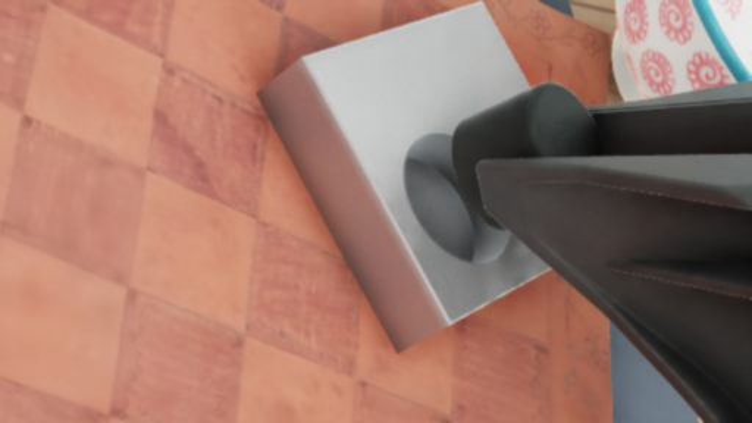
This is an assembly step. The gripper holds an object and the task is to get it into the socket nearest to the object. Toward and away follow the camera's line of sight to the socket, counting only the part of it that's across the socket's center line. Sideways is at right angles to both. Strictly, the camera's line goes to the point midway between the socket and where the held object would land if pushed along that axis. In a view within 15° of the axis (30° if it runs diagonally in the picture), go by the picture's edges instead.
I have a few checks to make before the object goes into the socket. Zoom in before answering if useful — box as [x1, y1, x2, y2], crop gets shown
[330, 30, 610, 310]
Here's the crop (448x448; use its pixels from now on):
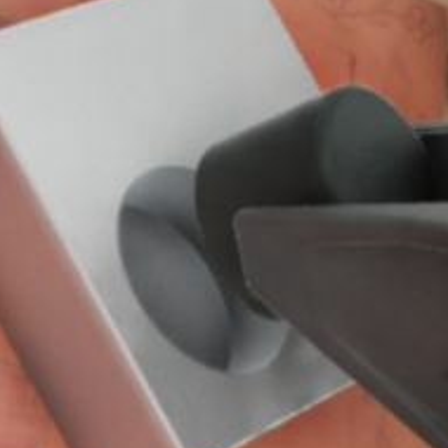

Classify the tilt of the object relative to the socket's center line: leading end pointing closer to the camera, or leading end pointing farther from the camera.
Closer

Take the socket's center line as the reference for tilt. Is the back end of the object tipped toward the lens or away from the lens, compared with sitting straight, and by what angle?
Away from the lens, 5.9°

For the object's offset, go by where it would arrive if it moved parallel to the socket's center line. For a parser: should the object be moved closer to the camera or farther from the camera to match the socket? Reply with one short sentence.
It should be moved closer to the camera.

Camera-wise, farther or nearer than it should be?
Farther
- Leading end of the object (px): (254,231)
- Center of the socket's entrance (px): (205,268)
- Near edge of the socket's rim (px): (141,308)
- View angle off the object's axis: 58.1°
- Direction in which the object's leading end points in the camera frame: [-0.74, 0.32, 0.59]
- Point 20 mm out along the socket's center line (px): (298,210)
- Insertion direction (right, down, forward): [-0.62, 0.40, 0.67]
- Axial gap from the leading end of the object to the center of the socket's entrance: 4.0 mm
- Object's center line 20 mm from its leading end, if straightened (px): (348,172)
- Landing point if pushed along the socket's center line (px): (236,242)
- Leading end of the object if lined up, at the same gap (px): (223,257)
